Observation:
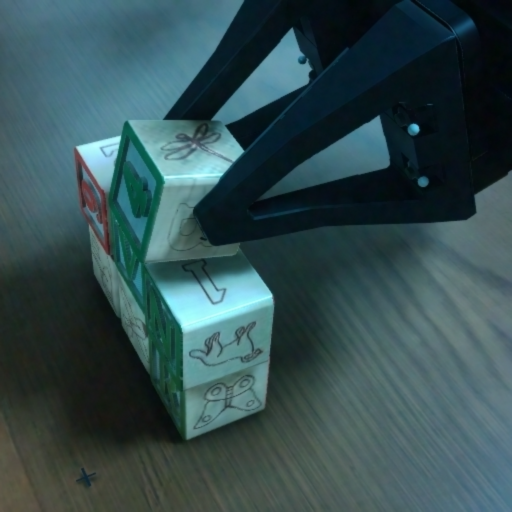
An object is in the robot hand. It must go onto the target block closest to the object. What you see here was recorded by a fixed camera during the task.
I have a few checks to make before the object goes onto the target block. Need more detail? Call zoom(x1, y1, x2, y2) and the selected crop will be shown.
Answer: zoom(30, 100, 330, 400)
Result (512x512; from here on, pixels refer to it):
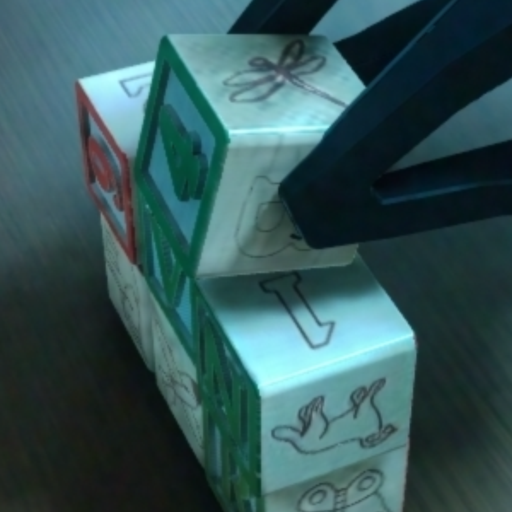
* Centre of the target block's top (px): (303, 306)
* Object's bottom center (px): (239, 222)
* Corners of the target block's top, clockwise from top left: (190, 277), (345, 232), (419, 335), (255, 388)
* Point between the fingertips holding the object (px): (249, 160)
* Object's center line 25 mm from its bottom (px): (272, 103)
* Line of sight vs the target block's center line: 46 degrees
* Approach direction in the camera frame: [-0.05, 0.74, 0.68]
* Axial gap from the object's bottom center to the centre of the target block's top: 9.8 mm
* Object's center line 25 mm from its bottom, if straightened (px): (237, 106)
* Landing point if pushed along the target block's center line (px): (240, 264)
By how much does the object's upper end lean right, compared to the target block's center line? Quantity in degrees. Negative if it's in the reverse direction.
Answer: 13
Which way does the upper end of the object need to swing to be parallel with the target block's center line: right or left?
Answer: Left
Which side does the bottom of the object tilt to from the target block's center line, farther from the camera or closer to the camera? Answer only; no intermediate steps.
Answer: Closer
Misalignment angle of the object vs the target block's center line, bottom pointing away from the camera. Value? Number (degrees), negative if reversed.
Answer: -5
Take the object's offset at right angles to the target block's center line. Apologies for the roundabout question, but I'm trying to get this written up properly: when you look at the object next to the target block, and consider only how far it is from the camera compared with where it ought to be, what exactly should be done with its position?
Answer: Move it closer to the camera
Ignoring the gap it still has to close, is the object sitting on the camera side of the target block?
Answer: No
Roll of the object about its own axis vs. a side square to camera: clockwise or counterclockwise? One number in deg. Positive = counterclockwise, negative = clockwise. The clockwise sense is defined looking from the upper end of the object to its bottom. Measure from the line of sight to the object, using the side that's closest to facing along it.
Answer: 31
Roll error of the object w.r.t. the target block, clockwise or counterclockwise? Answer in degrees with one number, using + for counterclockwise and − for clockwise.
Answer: -1
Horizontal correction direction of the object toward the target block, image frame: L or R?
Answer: R
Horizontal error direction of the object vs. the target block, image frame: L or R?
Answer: L
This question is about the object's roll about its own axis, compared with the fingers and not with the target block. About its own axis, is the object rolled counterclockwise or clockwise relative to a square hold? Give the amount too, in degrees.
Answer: Clockwise, 1 degree
